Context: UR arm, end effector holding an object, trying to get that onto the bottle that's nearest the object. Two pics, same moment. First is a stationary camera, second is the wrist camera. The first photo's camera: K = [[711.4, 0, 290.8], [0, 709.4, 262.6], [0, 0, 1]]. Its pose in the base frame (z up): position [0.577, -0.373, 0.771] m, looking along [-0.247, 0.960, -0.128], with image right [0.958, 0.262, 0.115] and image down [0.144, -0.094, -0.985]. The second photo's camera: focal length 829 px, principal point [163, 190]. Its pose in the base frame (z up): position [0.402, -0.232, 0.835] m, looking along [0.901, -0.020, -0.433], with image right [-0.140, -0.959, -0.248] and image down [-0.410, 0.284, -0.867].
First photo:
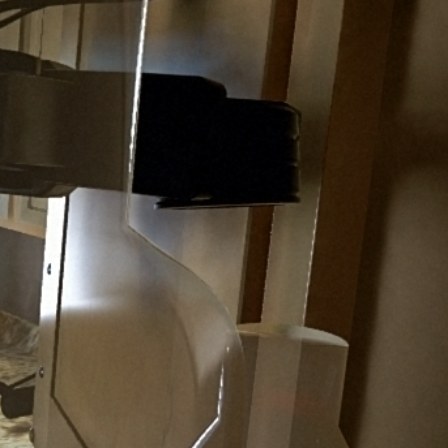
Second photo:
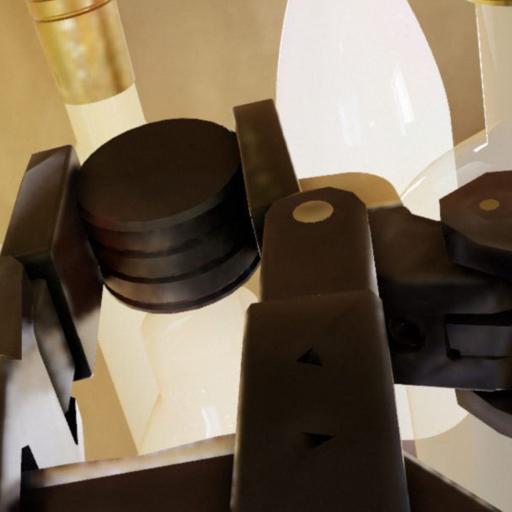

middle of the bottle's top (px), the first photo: [287, 337]
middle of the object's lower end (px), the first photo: [228, 207]
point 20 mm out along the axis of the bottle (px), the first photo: [298, 240]
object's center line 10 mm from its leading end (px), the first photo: [226, 157]
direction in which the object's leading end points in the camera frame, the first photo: [0.04, 1.00, 0.07]
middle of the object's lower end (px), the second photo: [182, 252]
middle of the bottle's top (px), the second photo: [199, 317]
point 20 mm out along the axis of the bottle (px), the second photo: [176, 235]
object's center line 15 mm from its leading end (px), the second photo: [162, 185]
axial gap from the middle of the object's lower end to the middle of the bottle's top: 2.48 cm
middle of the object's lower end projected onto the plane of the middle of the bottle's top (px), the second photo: [214, 362]
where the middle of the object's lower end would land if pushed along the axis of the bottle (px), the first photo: [216, 325]
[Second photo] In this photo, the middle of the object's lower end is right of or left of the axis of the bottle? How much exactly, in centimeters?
right, 0.03 cm
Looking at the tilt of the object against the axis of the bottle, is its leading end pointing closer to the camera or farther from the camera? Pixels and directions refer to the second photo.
farther
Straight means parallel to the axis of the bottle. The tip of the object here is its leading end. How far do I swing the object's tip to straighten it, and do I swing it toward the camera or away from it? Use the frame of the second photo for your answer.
9.7°, toward the camera
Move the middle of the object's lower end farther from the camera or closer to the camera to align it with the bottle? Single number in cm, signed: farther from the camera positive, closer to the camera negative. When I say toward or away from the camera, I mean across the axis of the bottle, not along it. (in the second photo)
+1.54
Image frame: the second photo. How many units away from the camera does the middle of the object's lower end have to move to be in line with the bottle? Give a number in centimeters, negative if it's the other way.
+1.54
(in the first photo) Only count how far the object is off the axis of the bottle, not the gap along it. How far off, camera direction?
4.6 mm too far from the camera.
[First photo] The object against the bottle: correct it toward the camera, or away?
toward the camera
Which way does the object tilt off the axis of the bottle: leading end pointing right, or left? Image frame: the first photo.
right
